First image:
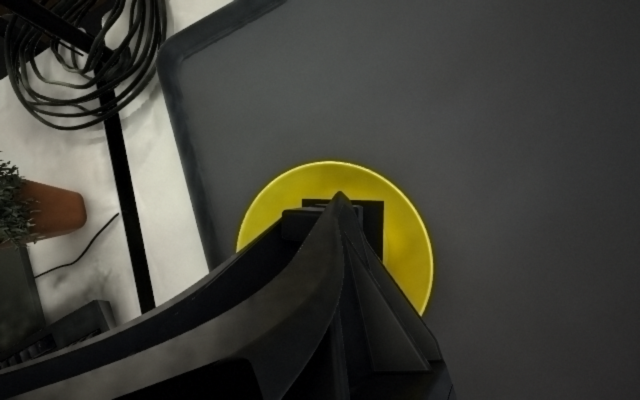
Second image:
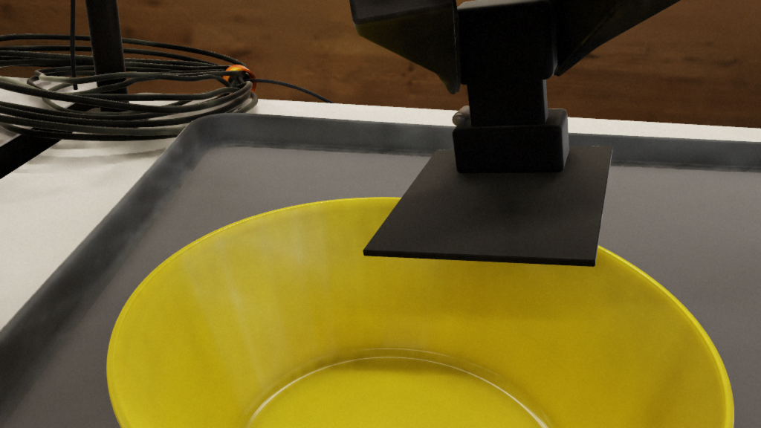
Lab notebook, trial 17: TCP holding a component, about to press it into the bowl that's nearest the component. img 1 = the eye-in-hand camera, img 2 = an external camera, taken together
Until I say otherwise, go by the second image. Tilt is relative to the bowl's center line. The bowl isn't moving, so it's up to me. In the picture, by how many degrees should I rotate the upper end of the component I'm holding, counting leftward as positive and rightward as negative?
-12.3°

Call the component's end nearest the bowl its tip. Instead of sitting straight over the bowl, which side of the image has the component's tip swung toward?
Right

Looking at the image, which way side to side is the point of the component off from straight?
Right

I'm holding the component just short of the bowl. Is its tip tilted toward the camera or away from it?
Away from the camera.

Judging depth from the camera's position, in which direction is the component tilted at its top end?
Toward the camera's position

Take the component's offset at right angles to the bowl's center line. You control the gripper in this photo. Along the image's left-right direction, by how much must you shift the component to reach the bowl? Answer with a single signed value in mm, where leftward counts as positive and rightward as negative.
+20.8 mm

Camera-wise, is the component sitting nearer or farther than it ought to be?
farther

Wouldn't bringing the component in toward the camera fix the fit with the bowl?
Yes

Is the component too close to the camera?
No.
